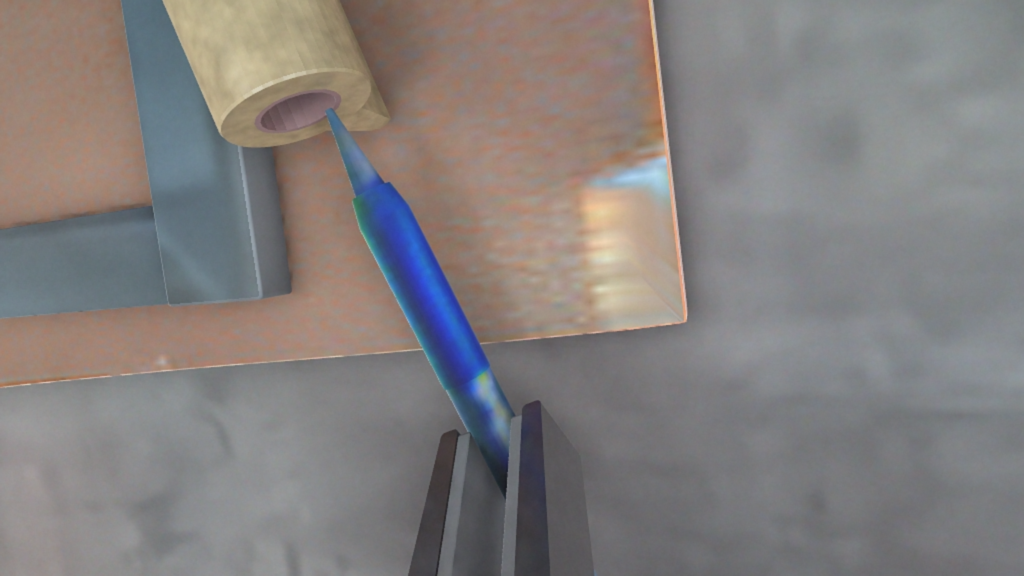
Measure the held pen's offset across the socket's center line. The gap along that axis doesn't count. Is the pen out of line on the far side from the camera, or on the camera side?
On the far side from the camera, 1.6 mm.
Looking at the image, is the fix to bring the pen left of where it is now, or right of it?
The fix is to bring it left.
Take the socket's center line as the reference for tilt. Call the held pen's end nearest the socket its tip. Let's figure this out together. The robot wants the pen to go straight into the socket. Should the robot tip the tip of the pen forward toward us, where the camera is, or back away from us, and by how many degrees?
Back away from us, 7 degrees.
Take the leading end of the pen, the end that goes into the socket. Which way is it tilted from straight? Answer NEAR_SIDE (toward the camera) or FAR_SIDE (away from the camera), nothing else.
NEAR_SIDE
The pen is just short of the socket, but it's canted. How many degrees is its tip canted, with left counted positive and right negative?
+4°
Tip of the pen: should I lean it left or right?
Right.
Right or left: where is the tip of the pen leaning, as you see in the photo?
left
